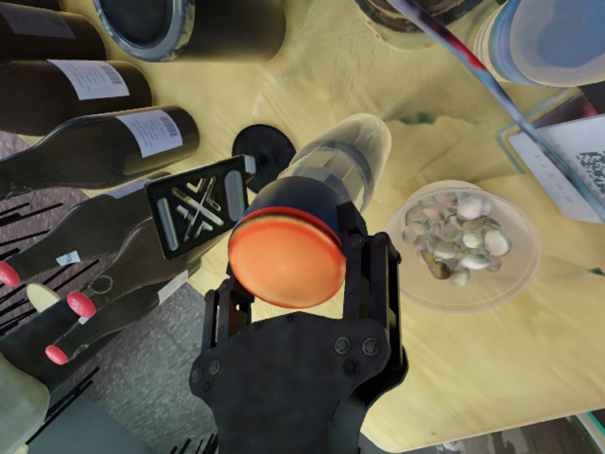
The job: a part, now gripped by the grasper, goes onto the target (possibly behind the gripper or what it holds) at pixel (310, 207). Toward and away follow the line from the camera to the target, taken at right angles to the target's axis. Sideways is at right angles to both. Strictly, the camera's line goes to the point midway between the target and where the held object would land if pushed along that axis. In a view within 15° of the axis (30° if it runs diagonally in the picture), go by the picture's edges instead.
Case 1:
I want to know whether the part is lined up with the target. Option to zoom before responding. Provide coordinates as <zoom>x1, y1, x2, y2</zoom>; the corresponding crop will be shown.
<zoom>220, 120, 380, 280</zoom>
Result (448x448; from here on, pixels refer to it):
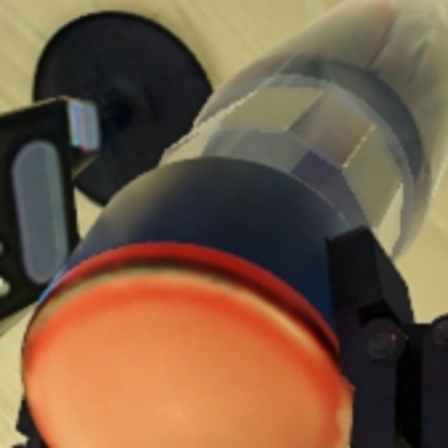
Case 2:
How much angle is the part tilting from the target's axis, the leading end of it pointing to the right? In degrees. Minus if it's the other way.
-8
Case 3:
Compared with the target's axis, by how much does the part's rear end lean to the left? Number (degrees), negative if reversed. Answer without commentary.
-8
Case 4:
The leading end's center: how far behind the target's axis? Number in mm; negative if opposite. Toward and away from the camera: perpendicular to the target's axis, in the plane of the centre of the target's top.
+6.8
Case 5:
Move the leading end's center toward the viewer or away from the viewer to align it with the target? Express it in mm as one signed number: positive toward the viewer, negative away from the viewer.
+6.8
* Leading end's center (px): (227, 292)
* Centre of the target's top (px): (254, 245)
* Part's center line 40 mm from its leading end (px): (180, 407)
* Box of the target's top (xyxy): [140, 122, 378, 353]
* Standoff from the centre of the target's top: 11.3 mm
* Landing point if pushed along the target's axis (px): (244, 270)
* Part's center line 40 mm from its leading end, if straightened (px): (149, 393)
